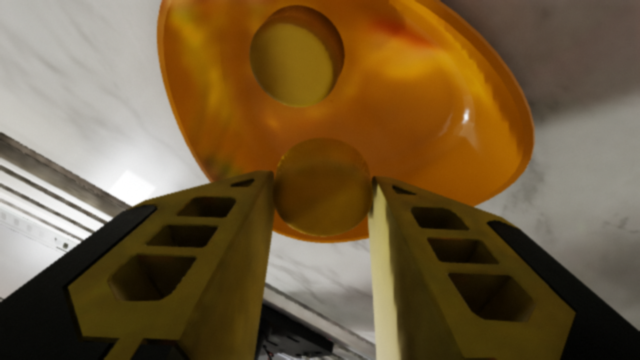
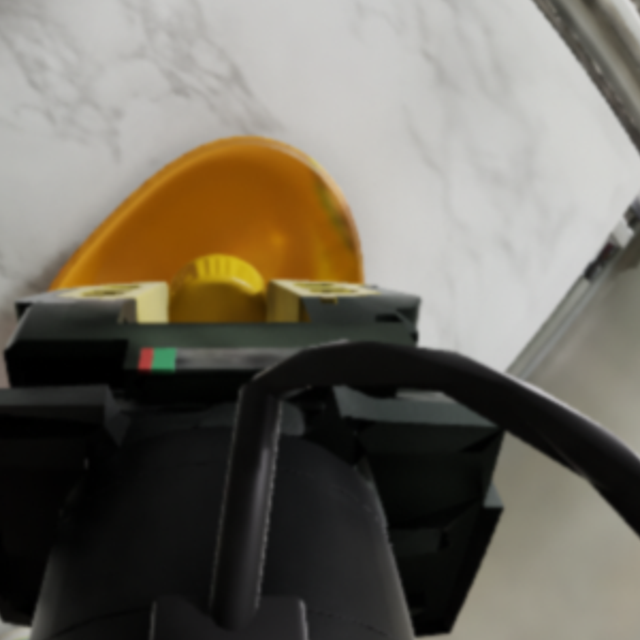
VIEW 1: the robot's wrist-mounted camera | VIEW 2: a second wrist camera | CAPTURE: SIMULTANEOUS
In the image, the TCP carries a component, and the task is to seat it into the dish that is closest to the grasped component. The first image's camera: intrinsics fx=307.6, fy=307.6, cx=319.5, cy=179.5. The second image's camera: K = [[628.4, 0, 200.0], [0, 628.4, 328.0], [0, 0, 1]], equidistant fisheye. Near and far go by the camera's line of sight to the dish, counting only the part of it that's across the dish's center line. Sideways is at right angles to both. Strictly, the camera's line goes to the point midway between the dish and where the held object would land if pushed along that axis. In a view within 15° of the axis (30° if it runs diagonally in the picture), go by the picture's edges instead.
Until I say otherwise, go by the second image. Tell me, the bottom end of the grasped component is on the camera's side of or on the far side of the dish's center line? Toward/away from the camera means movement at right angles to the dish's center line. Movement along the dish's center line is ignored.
Camera's side

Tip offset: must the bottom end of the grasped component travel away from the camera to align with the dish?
Yes

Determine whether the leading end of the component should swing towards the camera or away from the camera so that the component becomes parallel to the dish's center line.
Away
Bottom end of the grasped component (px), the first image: (323, 179)
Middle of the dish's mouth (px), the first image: (325, 147)
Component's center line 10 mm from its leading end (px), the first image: (322, 198)
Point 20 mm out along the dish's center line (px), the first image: (310, 193)
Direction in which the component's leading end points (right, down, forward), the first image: [0.03, -0.57, 0.82]
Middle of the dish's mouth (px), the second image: (216, 312)
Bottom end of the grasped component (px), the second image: (217, 296)
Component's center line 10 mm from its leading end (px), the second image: (217, 315)
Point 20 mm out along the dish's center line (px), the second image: (229, 340)
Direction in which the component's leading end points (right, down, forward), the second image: [0.02, -0.61, 0.79]
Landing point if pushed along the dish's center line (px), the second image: (213, 289)
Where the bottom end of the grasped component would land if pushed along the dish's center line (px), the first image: (326, 167)
